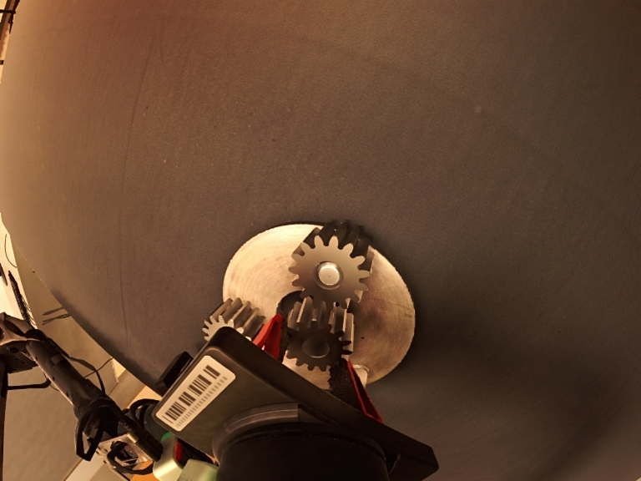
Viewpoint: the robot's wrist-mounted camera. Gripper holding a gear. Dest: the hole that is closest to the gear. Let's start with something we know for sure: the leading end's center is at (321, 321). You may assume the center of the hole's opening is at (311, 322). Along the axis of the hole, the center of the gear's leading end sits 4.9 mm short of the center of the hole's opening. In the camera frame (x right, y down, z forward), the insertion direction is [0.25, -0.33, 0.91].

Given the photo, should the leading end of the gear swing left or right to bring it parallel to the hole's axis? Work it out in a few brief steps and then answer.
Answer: Leading end at (321, 321)
20 mm back along its center line: (316, 342)
If it were straight, that would be at (312, 340)
The difference has a component of 4.3 px right
At about 1.71 px/mm, that's 4.3 / 1.71 = 2.5 mm
Its tail end leans asin(2.5 / 20) = 7° that way, so its leading end points left
Answer: Right
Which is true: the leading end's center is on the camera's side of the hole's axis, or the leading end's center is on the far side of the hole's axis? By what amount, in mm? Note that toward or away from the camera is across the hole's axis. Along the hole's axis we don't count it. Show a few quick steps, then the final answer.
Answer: Leading end at (321, 321), hole at (311, 322)
Gap along the axis ≈ 4.9 mm
Pushed straight in, it lands at (323, 316)
Its miss has a component of 10.2 px towards the camera
Scale that way ≈ 1.16 px/mm
Offset = 10.2 / 1.16 = 8.8 mm
Answer: Camera's side, 8.8 mm
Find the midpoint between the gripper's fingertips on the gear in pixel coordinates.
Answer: (314, 336)
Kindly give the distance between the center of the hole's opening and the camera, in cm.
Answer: 19.3 cm
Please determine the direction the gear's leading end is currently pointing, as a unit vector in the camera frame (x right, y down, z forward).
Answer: [0.13, -0.38, 0.92]
